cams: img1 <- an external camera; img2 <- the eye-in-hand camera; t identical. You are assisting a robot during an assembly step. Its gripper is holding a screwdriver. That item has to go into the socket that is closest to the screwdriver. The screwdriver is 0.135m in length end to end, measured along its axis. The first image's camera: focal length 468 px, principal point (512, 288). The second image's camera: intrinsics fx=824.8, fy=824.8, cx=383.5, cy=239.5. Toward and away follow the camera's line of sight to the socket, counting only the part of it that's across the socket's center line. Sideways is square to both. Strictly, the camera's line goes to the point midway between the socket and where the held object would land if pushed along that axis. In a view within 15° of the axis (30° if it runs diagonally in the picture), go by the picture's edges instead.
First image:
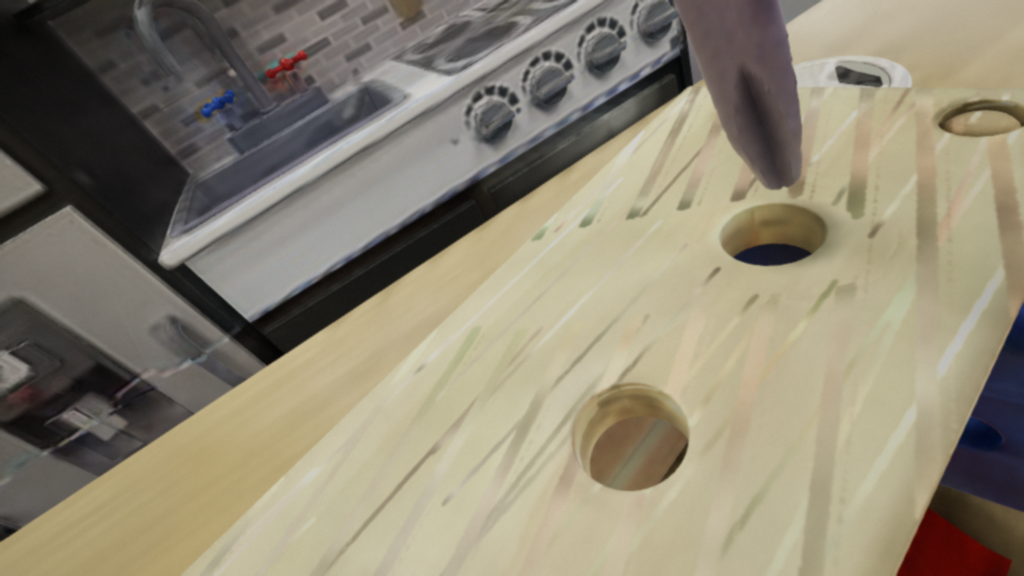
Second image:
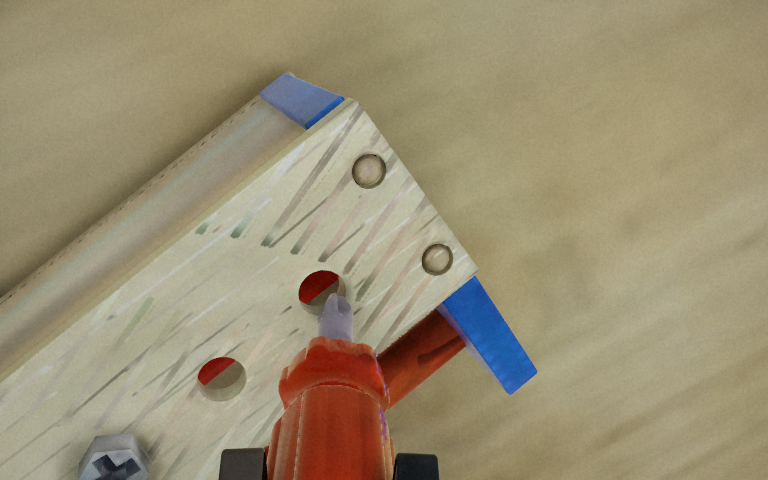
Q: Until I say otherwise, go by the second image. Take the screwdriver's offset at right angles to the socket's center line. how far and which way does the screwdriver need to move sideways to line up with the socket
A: 2.2 mm left
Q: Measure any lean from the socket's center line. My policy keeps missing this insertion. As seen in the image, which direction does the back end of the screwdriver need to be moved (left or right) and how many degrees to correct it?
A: Right, 13.4 degrees
